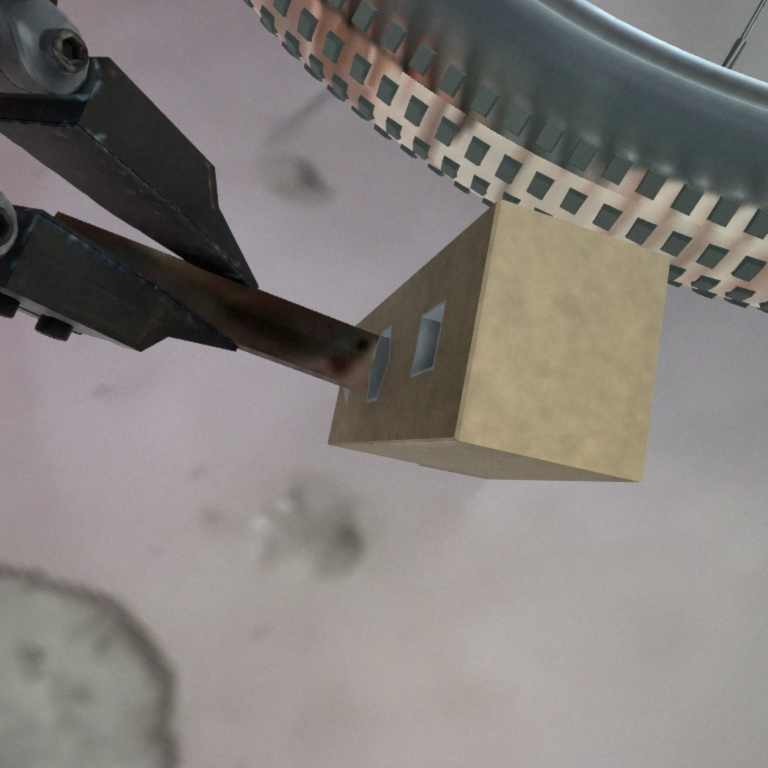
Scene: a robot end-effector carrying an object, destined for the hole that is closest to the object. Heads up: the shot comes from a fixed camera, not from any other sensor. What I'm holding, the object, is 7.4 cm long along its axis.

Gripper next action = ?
Tilt the object's back end 4.5° down in the image and 2.9° towards the camera, pivoting on its leading end. Then push it straight in.
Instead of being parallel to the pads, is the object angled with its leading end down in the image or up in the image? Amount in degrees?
Up, 2.2°
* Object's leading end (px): (368, 364)
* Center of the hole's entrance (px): (378, 365)
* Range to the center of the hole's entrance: 14.3 cm
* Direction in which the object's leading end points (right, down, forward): [0.93, 0.31, 0.19]
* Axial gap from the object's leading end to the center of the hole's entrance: 2.6 mm
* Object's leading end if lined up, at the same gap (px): (368, 362)
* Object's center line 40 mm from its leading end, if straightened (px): (197, 321)
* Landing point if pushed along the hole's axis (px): (378, 367)
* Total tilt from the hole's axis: 5.3°
